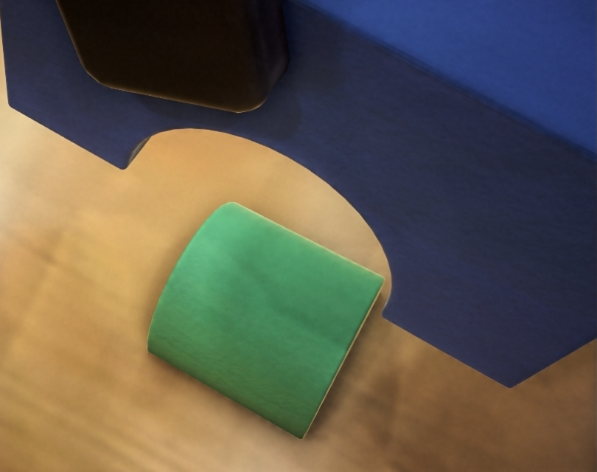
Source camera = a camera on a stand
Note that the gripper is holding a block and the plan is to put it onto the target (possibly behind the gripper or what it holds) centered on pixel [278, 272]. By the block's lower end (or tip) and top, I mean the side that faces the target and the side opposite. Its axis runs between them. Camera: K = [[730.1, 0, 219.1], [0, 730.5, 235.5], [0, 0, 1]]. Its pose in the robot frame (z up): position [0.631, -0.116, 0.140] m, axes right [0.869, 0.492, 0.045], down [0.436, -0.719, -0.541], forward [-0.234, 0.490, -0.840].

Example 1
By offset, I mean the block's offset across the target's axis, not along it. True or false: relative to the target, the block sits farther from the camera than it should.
False

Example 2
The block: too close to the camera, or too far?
Too close
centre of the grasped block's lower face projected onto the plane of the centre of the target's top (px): x=276, y=280
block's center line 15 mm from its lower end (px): x=340, y=80
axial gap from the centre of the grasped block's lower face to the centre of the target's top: 37.6 mm

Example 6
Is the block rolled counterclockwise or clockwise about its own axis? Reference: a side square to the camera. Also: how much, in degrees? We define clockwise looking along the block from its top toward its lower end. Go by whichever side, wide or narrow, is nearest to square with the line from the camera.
4° clockwise

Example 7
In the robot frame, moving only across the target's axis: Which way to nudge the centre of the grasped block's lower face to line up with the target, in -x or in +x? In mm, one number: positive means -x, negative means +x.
0.5
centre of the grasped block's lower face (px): x=305, y=150
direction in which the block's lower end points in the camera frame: [-0.19, 0.49, 0.85]

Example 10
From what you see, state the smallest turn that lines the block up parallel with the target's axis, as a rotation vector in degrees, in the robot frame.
[1, -9, 0]

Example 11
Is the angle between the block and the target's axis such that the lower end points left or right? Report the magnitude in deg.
9° left

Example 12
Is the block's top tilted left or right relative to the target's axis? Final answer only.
right
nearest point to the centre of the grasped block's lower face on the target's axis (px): x=307, y=141

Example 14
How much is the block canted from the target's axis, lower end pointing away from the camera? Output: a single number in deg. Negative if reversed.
1
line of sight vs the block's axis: 40°
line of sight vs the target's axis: 31°

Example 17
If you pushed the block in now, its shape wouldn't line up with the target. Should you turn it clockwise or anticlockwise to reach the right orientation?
Turn it clockwise.
